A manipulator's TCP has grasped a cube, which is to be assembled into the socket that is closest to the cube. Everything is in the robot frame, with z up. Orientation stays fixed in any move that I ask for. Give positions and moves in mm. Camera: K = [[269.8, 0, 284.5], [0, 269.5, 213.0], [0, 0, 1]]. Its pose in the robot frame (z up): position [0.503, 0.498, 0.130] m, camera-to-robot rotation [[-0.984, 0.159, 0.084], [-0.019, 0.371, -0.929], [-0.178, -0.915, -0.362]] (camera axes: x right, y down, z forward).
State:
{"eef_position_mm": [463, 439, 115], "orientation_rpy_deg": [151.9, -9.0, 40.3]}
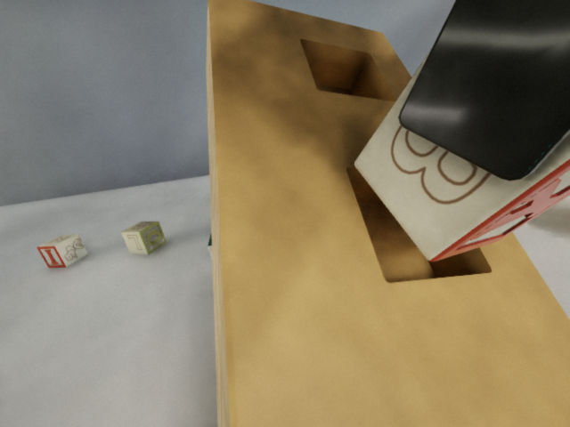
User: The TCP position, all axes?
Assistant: [463, 439, 115]

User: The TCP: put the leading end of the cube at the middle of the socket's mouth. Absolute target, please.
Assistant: [464, 437, 110]

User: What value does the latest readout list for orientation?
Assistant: [151.9, -9.0, 40.3]
